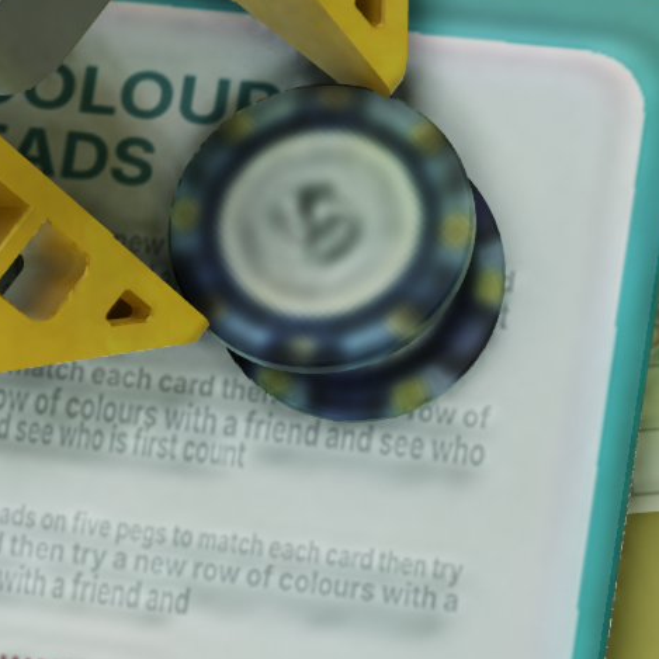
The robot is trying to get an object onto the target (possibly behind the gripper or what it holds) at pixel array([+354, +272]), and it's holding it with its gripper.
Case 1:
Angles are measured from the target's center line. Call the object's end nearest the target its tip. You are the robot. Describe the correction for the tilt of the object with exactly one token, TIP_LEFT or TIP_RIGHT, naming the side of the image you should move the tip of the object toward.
TIP_LEFT
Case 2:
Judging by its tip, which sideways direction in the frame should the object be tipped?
Left
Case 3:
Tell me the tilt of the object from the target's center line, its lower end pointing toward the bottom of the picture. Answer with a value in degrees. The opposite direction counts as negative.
12
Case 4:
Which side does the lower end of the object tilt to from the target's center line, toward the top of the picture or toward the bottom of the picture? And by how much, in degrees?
down, 12°
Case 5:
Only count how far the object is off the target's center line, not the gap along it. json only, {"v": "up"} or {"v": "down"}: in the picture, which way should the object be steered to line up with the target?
{"v": "down"}
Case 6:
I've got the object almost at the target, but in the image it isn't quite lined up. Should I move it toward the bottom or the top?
bottom
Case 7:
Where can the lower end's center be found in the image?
(322, 231)
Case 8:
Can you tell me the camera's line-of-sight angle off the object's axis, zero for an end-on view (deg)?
24°
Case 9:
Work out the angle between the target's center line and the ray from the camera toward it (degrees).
10°
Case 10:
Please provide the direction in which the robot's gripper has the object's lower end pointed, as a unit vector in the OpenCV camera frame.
[0.28, 0.35, 0.89]
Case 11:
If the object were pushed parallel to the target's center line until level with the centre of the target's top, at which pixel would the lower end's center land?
(323, 251)
